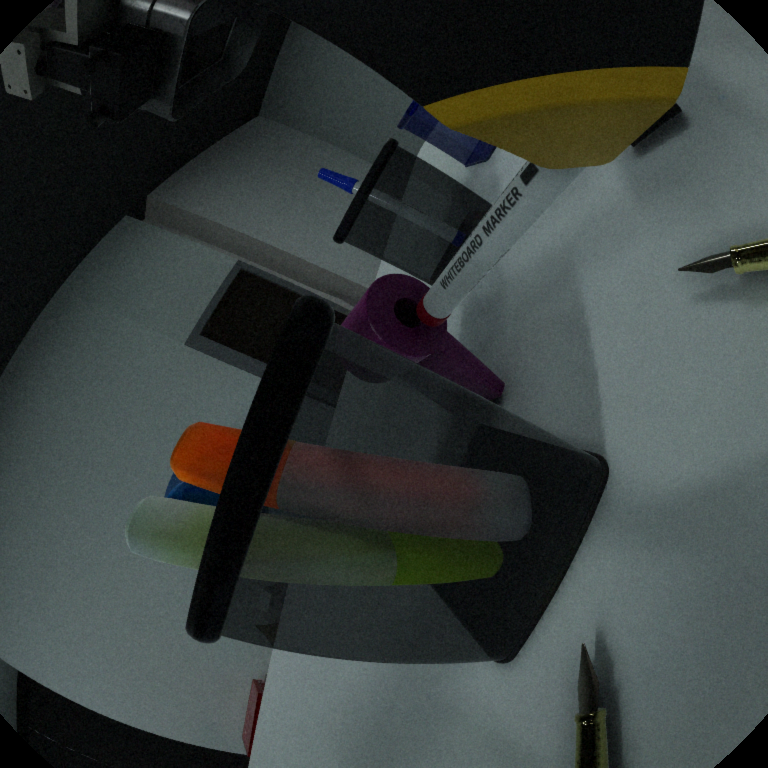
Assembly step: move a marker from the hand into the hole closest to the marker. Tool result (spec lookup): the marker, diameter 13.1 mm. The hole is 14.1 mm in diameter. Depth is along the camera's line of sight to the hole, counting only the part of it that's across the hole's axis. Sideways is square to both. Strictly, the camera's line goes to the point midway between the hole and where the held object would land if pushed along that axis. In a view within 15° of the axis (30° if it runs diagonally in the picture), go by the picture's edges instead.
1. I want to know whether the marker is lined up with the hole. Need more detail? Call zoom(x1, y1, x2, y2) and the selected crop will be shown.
zoom(380, 240, 530, 390)
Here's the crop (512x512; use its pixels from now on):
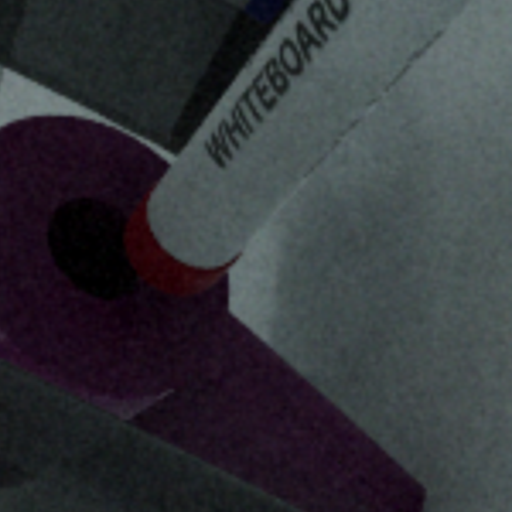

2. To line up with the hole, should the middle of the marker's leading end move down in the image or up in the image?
Up

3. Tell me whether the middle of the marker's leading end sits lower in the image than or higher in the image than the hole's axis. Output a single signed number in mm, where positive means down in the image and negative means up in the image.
6.1

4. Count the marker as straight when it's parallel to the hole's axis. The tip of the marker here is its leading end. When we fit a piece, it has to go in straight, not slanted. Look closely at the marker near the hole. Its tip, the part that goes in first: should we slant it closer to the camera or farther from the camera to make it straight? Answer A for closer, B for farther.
A

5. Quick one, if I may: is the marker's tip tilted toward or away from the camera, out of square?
Away

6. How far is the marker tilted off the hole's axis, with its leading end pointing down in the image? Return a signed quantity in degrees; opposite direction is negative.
6

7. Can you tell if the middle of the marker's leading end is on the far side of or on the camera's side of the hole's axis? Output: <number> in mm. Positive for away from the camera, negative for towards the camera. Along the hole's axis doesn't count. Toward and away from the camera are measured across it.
3.7

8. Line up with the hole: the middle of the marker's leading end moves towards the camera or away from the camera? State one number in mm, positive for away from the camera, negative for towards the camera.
-3.7

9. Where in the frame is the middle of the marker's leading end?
(173, 248)

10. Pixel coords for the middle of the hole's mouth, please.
(99, 247)

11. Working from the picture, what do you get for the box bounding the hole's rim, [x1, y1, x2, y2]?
[48, 197, 148, 299]

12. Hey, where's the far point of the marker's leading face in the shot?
(204, 219)

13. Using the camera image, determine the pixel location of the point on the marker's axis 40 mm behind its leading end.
(326, 65)

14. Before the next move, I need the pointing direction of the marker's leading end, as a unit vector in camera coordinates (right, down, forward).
[-0.25, 0.26, 0.93]

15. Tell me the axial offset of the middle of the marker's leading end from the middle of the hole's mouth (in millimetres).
6.0 mm

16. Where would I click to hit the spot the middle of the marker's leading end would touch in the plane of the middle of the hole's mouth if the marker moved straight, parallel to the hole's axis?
(148, 269)
